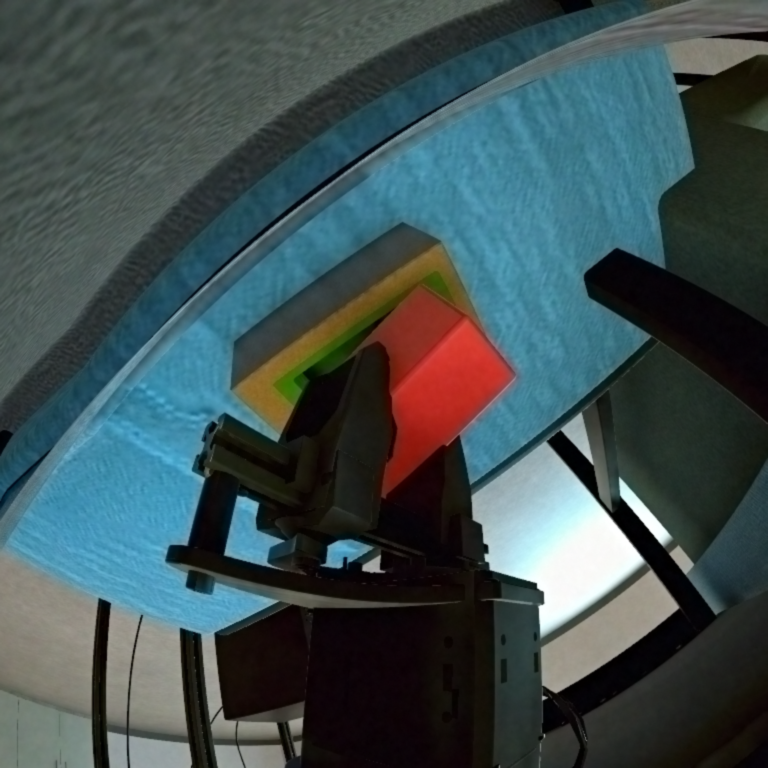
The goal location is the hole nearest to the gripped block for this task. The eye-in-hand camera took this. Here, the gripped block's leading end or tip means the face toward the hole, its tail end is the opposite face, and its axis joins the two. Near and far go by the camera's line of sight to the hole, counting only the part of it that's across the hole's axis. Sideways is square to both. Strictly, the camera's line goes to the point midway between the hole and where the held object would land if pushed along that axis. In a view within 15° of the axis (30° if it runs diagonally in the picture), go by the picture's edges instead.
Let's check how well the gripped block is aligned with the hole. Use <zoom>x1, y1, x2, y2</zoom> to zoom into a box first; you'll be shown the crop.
<zoom>170, 170, 540, 540</zoom>
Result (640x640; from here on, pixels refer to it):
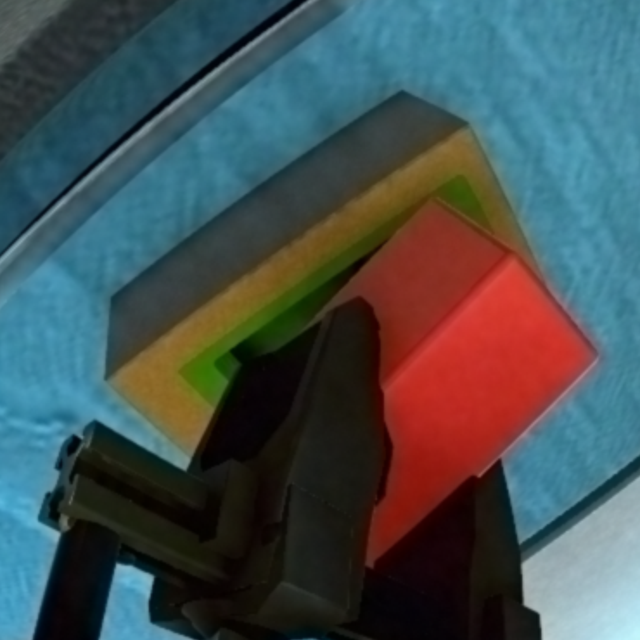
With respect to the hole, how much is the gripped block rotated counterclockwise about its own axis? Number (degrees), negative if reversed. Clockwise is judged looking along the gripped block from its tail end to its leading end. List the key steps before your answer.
Across its leading end, its midline runs from (269,457) to (479,242)
Matched to the hole, that would run from (248,441) to (494,264)
So it's rolled about 12° counterclockwise
Answer: 12
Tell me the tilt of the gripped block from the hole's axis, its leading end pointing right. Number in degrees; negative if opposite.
-2
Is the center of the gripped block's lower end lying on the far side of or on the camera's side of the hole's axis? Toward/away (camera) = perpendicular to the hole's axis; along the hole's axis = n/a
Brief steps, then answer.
Leading end at (370,353), hole at (359,330)
Gap along the axis ≈ 19.3 mm
Pushed straight in, it lands at (344,307)
Its miss has a component of 27.1 px towards the camera
Scale that way ≈ 3.77 px/mm
Offset = 27.1 / 3.77 = 7.2 mm
Answer: camera's side
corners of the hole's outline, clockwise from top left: (211,363), (442,202), (495,301), (288,442)
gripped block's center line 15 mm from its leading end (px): (397,393)
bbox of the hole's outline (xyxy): [211, 202, 495, 442]
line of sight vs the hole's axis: 34 degrees
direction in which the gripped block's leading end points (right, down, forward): [-0.32, -0.50, 0.81]
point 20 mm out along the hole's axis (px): (388,378)
